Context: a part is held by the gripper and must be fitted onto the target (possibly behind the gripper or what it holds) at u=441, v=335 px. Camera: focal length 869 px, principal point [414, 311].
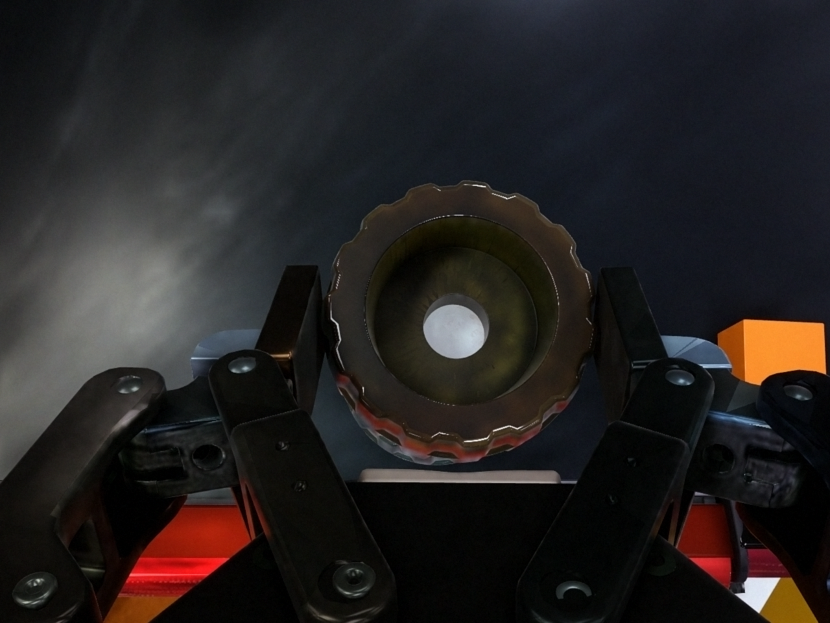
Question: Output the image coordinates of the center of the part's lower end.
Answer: [453, 335]
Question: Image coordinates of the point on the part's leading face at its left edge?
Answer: [327, 335]
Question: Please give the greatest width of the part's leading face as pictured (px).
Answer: 251
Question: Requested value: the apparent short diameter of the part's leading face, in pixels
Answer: 245
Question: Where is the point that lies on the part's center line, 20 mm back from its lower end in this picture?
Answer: [458, 319]
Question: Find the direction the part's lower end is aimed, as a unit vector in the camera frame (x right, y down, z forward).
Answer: [-0.01, 0.21, 0.98]
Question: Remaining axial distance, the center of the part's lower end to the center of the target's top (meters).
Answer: Hard to tell from nearly end-on: about 0.003 to 0.026 m. A look from the side would help.
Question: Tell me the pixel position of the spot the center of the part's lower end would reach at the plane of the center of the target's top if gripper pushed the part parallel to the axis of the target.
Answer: [451, 339]
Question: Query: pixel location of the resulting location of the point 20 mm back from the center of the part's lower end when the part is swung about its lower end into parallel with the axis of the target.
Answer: [458, 321]
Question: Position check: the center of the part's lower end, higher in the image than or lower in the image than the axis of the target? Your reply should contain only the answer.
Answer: Lower
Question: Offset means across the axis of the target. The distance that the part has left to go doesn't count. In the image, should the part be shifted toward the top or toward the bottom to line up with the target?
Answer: Toward the top
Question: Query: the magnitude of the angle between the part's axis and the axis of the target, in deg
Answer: 2
